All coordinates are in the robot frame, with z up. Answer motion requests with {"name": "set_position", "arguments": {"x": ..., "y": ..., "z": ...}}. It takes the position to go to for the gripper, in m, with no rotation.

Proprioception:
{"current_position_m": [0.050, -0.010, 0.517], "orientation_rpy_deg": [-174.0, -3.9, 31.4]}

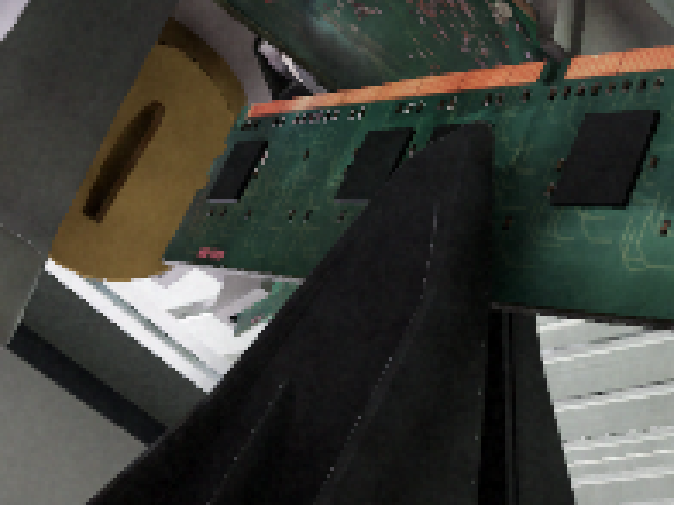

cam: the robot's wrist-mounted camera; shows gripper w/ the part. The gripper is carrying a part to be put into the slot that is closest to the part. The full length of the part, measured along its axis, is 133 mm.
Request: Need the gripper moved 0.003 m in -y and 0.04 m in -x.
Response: {"name": "set_position", "arguments": {"x": 0.010, "y": -0.013, "z": 0.517}}

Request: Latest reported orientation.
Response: [-174.0, -3.9, 31.4]
